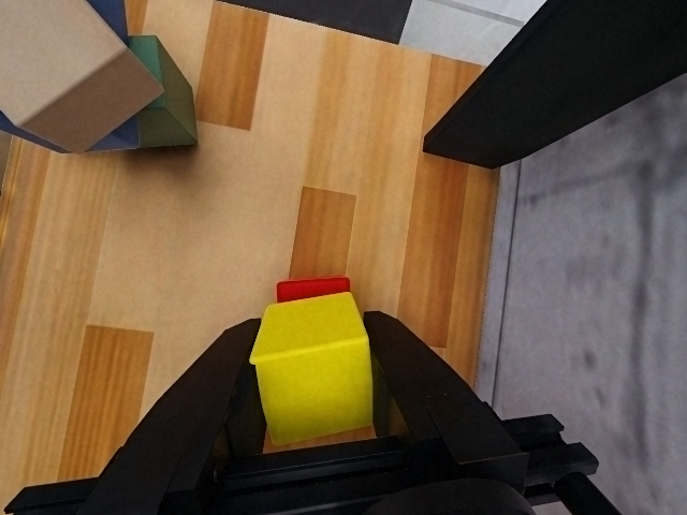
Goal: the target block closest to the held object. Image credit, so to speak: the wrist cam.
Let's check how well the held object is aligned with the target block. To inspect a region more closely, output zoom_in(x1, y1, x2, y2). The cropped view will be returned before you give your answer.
zoom_in(200, 220, 400, 420)
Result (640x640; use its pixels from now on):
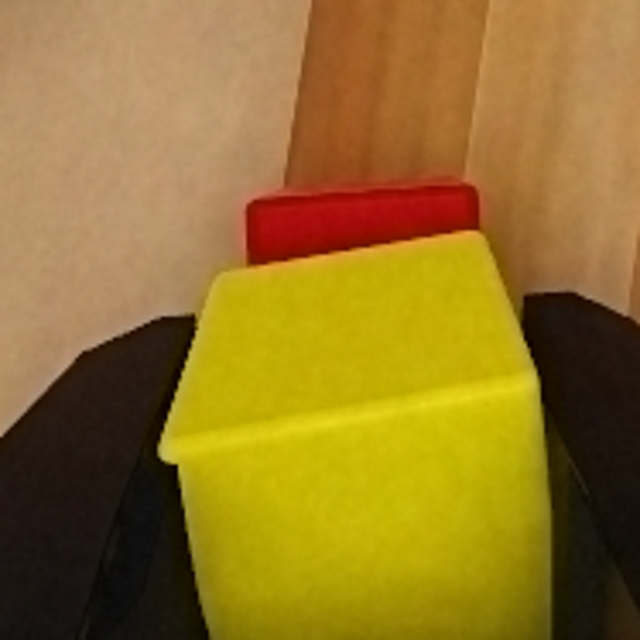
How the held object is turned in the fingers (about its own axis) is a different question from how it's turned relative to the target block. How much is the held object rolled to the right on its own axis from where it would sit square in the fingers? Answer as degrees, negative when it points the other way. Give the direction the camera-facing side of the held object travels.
-6
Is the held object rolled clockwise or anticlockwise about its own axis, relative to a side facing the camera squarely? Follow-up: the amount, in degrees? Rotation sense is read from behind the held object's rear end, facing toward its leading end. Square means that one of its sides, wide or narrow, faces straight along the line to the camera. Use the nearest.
anticlockwise, 6°
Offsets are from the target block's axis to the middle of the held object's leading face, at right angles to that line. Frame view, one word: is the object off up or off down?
down
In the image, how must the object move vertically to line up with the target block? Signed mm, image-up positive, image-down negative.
+4.4 mm
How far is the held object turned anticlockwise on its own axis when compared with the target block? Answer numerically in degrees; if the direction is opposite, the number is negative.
5
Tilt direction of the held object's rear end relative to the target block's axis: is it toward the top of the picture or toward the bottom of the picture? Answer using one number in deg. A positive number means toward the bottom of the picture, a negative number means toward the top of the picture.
18
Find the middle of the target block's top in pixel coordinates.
(369, 308)
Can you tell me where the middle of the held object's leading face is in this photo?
(369, 360)
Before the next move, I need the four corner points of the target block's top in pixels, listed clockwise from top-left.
(242, 200), (478, 183), (493, 414), (256, 438)
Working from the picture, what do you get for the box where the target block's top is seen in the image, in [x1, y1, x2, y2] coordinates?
[242, 183, 493, 438]
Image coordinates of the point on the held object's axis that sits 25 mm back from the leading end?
(378, 524)
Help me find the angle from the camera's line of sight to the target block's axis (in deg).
11°
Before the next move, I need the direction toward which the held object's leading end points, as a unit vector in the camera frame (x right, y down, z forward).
[-0.13, -0.28, 0.95]
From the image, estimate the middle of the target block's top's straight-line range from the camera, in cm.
10.4 cm
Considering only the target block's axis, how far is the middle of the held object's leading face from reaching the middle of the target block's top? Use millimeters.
Can't tell exactly from nearly end-on: about 0 to 11 mm. A look from the side would settle it.
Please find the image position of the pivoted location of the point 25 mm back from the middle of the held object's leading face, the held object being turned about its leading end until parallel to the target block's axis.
(366, 438)
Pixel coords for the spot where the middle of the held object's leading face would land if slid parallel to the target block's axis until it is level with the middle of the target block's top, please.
(370, 344)
